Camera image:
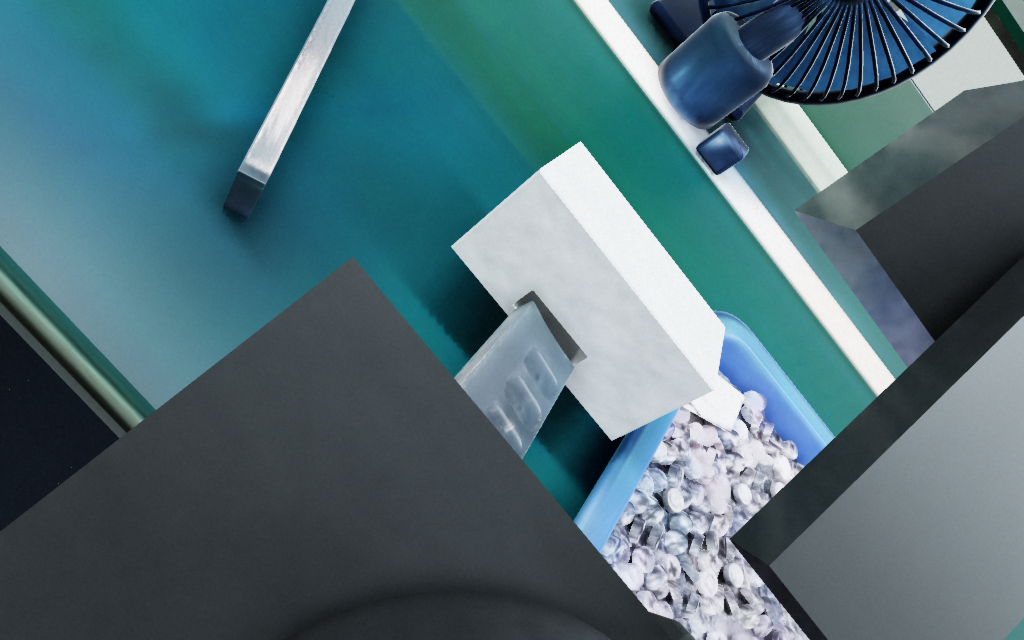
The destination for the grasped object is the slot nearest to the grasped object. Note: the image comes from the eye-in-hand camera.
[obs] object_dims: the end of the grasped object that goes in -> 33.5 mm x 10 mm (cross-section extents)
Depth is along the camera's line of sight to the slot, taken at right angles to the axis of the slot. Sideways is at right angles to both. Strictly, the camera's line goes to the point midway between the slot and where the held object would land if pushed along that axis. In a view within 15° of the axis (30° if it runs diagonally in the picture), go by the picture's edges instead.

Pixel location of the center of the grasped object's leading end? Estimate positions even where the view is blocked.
(544, 338)
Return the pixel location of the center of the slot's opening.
(549, 331)
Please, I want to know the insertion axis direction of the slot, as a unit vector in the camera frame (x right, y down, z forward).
[0.36, -0.42, 0.83]
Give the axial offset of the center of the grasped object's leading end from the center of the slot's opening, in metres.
0.002
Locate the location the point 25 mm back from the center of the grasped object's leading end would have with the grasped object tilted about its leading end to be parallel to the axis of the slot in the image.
(523, 368)
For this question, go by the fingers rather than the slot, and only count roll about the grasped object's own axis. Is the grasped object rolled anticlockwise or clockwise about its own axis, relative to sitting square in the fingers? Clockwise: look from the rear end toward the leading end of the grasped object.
Clockwise
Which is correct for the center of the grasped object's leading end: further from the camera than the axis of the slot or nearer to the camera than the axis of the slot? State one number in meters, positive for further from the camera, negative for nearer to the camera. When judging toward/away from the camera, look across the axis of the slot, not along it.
0.003
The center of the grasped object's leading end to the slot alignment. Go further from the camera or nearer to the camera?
Nearer
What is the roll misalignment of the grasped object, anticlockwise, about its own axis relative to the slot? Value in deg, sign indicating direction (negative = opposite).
-8
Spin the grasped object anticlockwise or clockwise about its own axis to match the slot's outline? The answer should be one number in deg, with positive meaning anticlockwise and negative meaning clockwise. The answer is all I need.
8
